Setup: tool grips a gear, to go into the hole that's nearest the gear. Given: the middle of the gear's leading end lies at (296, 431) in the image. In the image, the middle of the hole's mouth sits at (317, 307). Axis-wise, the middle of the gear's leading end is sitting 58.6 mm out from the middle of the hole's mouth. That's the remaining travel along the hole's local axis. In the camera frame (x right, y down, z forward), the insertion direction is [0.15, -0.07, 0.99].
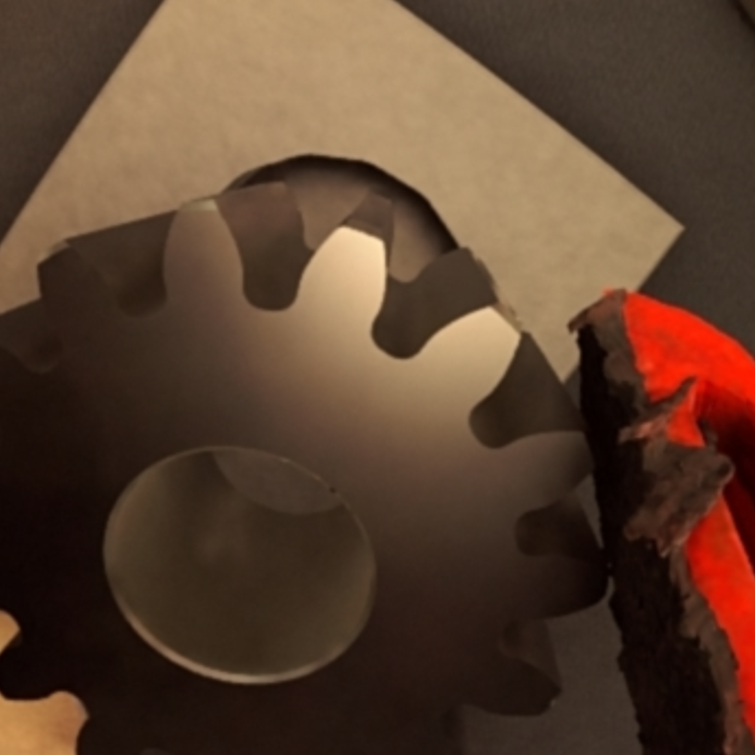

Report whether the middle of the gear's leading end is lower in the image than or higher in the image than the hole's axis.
higher
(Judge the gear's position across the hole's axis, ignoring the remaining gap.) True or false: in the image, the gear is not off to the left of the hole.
True
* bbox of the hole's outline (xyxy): [172, 154, 470, 447]
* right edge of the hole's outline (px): (471, 310)
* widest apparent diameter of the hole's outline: 300 px
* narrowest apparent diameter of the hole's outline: 290 px
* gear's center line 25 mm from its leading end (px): (237, 571)
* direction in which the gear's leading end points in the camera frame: [0.15, -0.05, 0.99]
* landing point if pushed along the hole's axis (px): (348, 297)
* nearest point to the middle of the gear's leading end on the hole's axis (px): (242, 445)
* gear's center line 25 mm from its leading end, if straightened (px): (236, 578)
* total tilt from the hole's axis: 1°
